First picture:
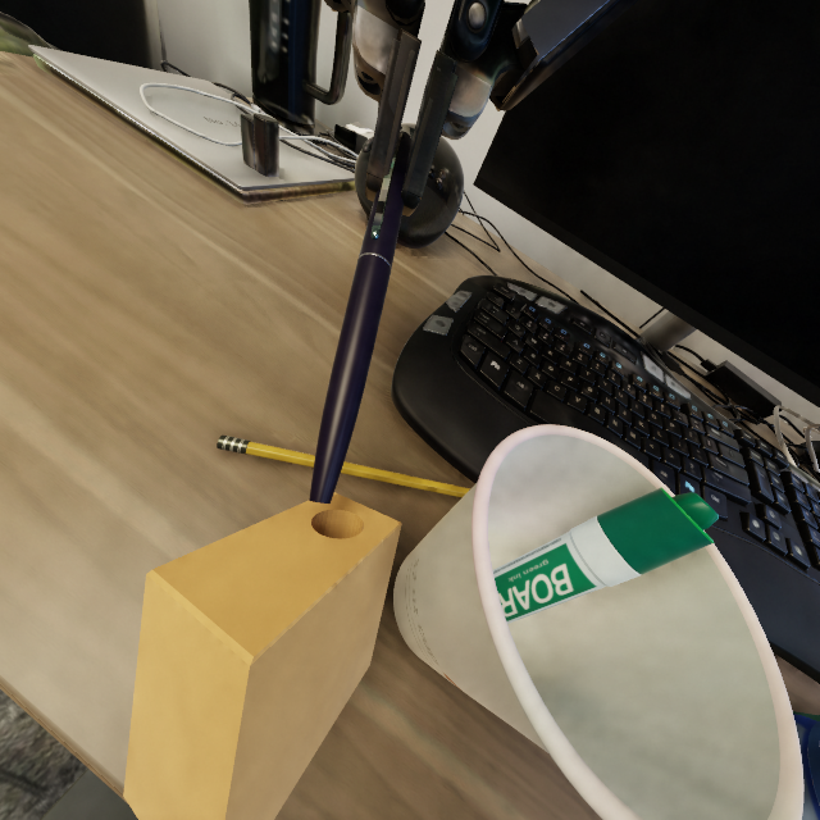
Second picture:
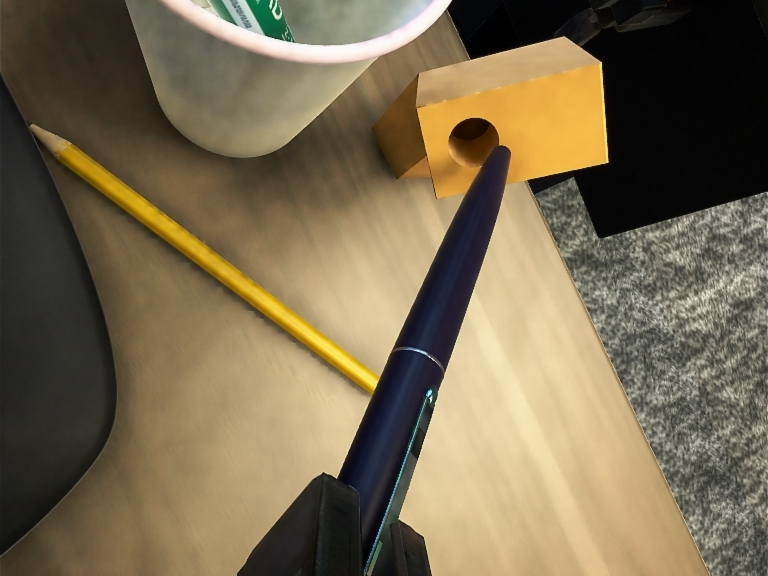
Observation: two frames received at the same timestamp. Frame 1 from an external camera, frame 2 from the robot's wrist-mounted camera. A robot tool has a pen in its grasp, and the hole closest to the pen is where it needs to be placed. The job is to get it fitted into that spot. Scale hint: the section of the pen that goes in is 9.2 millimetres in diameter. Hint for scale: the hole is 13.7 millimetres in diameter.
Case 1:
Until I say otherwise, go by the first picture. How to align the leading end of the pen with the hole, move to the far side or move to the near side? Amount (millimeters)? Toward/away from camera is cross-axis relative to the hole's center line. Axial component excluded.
4.0 mm to the far side
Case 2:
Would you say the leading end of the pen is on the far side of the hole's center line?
no
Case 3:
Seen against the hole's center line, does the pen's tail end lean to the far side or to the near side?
far side
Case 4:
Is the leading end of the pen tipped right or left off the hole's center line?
left
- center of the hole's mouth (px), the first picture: [338, 522]
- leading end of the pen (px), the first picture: [319, 502]
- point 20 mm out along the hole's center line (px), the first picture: [352, 451]
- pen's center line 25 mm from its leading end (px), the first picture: [342, 405]
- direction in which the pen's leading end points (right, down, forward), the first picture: [-0.15, 0.95, -0.28]
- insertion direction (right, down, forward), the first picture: [-0.21, 0.97, 0.13]
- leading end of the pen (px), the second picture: [501, 153]
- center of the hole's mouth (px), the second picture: [473, 143]
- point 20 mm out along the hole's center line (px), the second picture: [478, 167]
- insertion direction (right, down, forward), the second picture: [0.07, -0.51, 0.86]
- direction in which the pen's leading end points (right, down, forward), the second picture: [0.35, -0.70, 0.63]
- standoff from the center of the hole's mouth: 7.4 mm
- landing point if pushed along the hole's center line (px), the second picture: [498, 145]
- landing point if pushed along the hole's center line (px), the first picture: [314, 529]
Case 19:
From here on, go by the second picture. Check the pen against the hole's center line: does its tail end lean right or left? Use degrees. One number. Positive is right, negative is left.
-21.2
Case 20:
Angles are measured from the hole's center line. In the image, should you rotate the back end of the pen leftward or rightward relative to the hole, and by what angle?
Rightward, 21.2°
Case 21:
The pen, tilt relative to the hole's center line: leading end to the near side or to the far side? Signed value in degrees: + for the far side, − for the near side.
-10.6
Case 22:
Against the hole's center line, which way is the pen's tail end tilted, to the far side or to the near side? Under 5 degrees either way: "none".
far side
